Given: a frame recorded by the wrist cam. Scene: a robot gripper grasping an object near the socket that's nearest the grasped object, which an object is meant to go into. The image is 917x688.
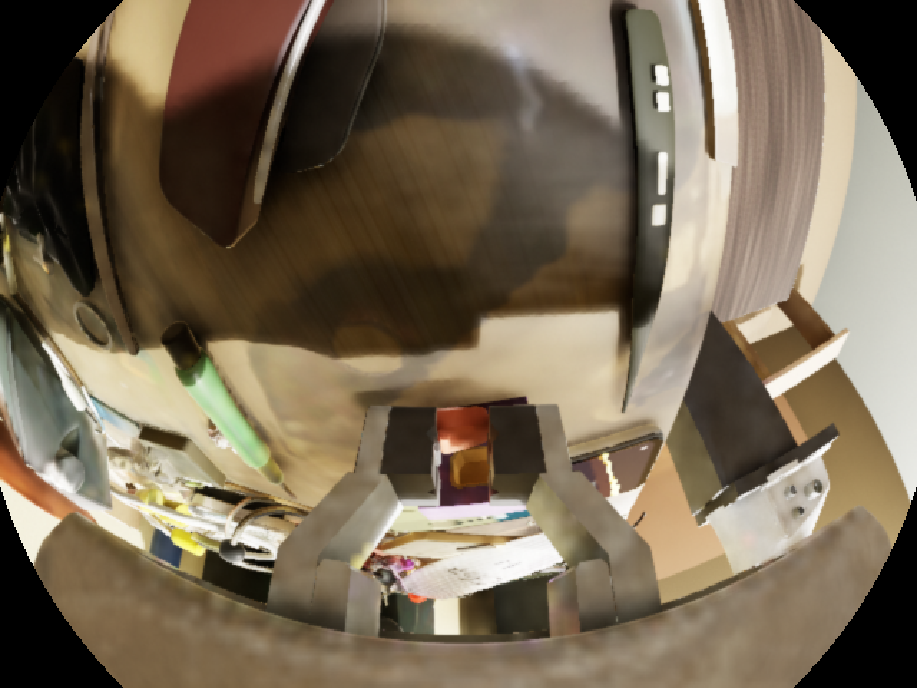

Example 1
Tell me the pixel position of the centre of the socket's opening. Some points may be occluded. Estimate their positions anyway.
[484, 465]

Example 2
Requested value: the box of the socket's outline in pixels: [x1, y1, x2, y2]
[453, 445, 517, 485]

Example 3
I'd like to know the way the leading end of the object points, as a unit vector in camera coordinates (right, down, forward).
[0.09, 0.66, 0.74]

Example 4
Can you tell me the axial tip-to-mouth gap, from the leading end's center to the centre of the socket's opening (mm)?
17 mm

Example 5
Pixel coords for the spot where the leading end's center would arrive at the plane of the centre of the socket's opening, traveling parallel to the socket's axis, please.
[474, 467]

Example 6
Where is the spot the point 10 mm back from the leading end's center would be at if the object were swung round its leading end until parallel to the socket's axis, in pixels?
[455, 419]

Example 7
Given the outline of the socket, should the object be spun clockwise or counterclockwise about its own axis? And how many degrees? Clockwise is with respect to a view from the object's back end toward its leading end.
Clockwise, 13°

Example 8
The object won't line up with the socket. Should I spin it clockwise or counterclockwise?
Spin it 13° clockwise.

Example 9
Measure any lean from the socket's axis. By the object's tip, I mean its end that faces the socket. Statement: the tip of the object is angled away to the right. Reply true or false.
false

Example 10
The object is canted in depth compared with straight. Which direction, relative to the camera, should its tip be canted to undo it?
Toward the camera

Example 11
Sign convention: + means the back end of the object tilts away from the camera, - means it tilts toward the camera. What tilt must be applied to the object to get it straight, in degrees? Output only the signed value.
+5

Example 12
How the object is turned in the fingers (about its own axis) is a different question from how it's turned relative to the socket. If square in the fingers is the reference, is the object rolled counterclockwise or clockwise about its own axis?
Counterclockwise
